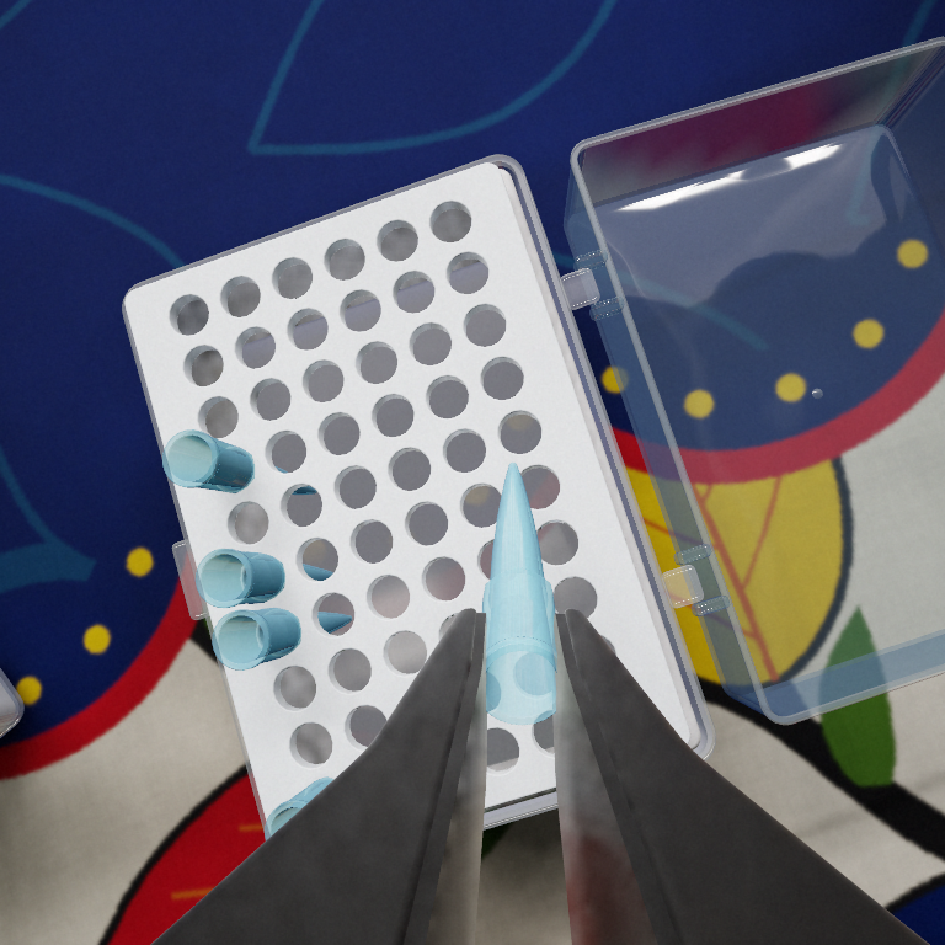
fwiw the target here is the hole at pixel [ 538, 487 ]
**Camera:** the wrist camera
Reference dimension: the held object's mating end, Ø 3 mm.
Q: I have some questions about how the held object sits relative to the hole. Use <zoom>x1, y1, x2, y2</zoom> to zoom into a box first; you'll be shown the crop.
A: <zoom>410, 350, 620, 560</zoom>
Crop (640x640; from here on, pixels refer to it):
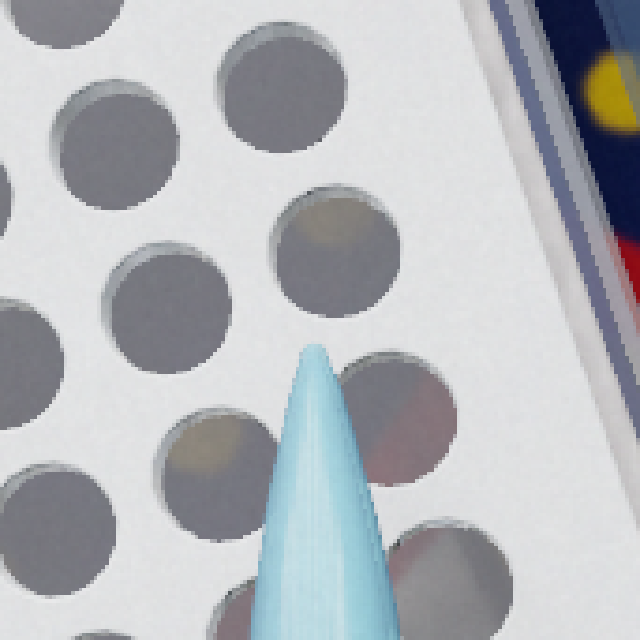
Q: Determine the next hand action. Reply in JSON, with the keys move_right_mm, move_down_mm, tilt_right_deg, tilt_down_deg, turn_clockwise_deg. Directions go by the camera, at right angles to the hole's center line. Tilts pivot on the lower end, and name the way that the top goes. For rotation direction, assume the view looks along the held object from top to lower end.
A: {"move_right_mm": 3.9, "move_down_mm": 3.1, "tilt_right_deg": -5, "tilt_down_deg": -25, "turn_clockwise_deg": 0}
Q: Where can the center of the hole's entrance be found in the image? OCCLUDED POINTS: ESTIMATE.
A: (390, 419)
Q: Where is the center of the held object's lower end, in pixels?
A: (314, 355)
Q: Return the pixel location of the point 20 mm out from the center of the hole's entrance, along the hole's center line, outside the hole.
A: (368, 385)
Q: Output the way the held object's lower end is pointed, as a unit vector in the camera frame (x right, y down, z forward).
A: [0.03, -0.32, 0.95]
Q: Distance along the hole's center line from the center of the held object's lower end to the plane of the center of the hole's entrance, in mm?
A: Can't tell exactly when looking along the axis: about 0 to 13 mm. A side view would settle it.
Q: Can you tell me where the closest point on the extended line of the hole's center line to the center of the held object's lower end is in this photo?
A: (383, 408)
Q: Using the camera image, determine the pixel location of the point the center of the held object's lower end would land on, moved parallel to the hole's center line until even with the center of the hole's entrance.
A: (323, 368)
